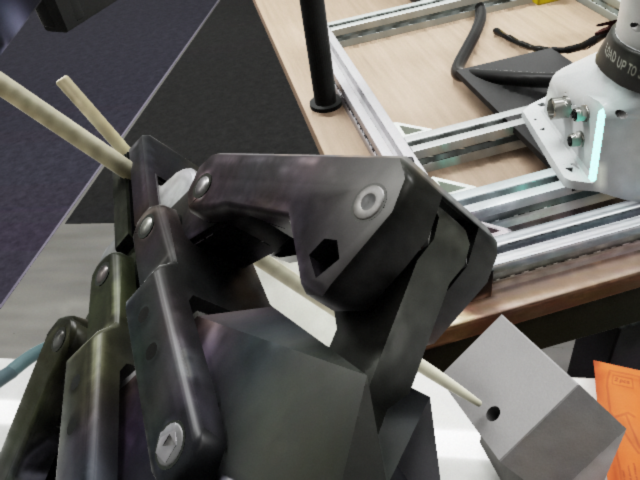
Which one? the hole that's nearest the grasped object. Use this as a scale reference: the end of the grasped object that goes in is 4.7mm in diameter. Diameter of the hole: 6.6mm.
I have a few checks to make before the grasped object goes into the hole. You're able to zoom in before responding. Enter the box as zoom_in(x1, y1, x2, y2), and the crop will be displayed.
zoom_in(420, 330, 520, 430)
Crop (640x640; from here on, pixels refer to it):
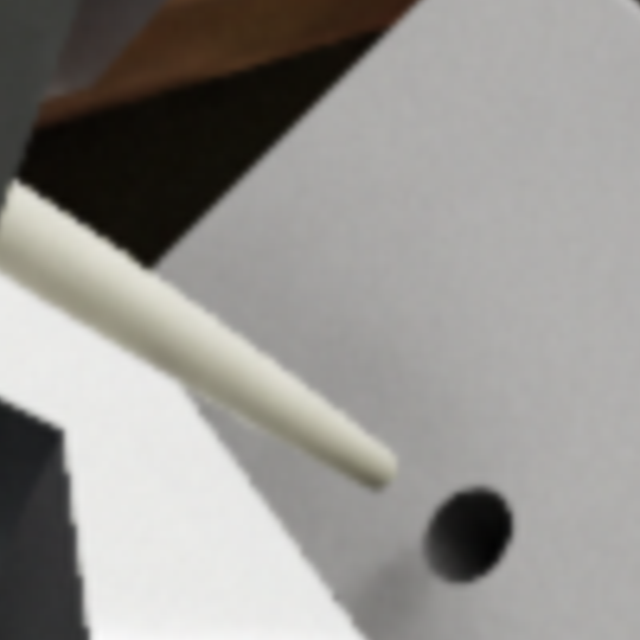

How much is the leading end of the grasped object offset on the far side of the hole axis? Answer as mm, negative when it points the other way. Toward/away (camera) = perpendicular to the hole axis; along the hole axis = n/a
4

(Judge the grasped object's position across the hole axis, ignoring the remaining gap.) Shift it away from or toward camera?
Toward
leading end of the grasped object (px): [381, 472]
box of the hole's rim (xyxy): [423, 487, 513, 583]
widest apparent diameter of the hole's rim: 103 px
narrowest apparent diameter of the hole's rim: 81 px
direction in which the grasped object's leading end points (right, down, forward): [0.70, 0.52, 0.49]
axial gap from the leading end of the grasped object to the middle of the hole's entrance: 5 mm
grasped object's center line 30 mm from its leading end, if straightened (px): [90, 238]
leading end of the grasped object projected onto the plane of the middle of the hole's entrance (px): [428, 510]
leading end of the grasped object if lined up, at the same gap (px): [421, 497]
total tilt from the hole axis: 7°
